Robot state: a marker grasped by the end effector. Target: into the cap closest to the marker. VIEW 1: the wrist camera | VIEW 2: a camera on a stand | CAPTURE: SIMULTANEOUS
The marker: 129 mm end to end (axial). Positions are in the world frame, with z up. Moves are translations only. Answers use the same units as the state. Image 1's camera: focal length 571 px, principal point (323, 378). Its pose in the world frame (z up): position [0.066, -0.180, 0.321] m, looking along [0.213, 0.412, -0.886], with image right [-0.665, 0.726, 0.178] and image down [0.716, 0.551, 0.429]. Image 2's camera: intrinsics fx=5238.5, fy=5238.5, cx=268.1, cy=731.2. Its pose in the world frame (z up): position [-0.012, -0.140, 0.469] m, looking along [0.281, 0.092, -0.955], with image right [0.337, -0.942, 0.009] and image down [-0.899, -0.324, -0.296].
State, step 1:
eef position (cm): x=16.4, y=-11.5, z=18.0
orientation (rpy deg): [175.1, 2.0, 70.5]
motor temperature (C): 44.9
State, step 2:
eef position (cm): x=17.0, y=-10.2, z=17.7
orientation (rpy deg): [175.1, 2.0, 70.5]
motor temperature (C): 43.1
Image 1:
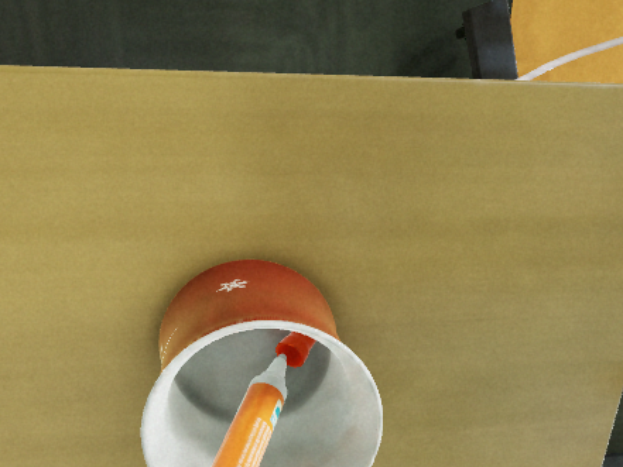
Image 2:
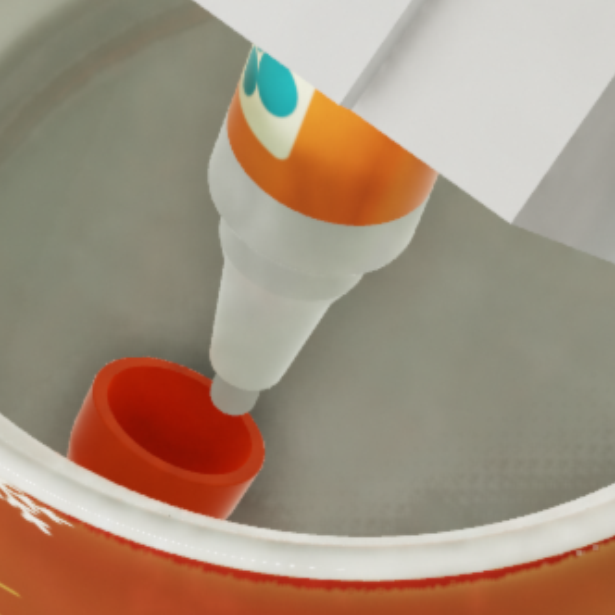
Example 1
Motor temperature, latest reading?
43.1 C
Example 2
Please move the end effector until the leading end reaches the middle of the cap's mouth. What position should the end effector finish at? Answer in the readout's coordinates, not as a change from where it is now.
x=16.9, y=-9.8, z=17.2
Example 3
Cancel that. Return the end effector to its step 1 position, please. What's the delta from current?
x=-0.6, y=-1.3, z=0.3
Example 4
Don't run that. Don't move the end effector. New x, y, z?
x=17.0, y=-10.2, z=17.7
